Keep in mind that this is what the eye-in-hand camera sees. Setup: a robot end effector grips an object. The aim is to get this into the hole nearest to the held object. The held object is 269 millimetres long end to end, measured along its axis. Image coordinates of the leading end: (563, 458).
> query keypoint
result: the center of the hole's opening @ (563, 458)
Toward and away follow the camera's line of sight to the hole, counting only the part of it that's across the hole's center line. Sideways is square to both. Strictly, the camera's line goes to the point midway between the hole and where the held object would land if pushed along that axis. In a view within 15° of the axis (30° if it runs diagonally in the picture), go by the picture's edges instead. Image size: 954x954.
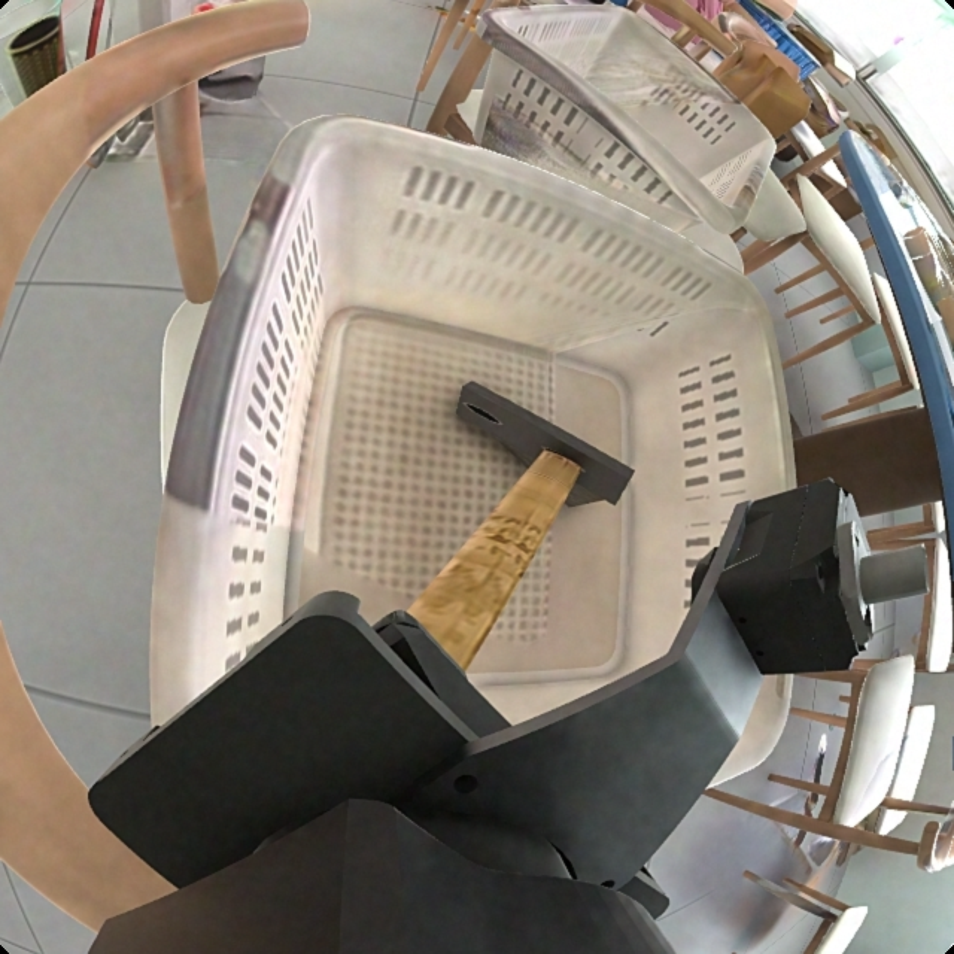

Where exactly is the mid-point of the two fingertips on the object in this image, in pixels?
(393, 685)
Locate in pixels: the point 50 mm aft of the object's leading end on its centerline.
(547, 482)
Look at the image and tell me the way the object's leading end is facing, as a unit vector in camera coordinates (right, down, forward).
[0.39, -0.36, 0.85]
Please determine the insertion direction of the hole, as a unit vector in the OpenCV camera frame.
[0.53, -0.45, 0.72]
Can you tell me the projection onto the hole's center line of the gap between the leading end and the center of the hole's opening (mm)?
5.0 mm
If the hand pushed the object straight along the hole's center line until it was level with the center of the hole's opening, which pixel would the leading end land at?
(565, 456)
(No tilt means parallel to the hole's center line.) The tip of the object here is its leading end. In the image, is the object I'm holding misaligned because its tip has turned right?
No
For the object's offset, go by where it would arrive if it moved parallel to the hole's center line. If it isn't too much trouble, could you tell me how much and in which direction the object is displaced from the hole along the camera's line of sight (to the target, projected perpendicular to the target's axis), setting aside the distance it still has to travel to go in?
3.6 mm toward the camera
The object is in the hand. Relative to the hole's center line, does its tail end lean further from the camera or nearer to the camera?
Nearer
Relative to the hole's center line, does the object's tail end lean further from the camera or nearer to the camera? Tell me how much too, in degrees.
Nearer, 11°
